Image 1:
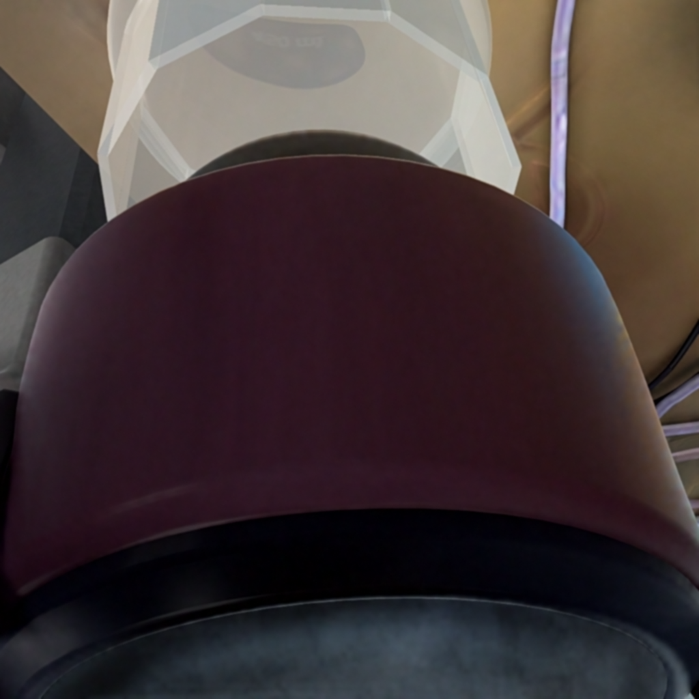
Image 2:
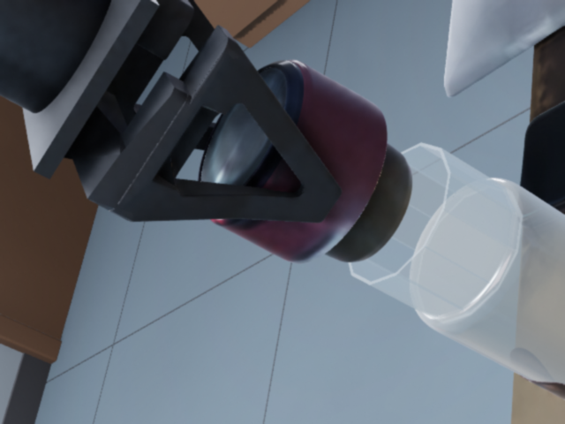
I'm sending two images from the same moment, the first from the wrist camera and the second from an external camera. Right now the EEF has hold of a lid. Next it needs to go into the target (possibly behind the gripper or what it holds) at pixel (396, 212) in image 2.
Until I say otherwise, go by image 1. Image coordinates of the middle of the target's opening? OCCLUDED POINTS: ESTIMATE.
(313, 205)
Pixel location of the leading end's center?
(320, 262)
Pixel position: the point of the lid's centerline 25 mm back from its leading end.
(329, 396)
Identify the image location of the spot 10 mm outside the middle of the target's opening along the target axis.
(316, 249)
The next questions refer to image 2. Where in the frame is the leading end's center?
(375, 209)
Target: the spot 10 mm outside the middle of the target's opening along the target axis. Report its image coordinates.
(377, 201)
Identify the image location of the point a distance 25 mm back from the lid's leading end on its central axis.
(325, 182)
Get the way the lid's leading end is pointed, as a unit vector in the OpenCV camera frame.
[0.80, 0.42, 0.43]
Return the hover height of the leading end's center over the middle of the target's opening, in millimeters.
9.2
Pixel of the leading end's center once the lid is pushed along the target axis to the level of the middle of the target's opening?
(393, 219)
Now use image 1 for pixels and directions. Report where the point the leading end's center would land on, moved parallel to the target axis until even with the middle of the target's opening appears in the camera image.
(317, 221)
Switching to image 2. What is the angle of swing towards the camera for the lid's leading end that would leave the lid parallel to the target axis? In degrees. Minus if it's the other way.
0
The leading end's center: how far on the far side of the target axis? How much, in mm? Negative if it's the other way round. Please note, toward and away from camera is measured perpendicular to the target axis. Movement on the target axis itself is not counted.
-0.9
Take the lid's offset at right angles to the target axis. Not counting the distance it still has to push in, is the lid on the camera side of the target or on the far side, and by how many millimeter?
On the camera side, 0.9 mm.
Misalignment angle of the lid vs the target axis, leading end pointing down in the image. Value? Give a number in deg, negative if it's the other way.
-1
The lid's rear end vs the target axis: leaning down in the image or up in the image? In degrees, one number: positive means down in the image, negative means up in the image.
1
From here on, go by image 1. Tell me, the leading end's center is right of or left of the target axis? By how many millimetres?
0.4 mm right
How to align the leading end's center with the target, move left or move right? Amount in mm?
0.4 mm left
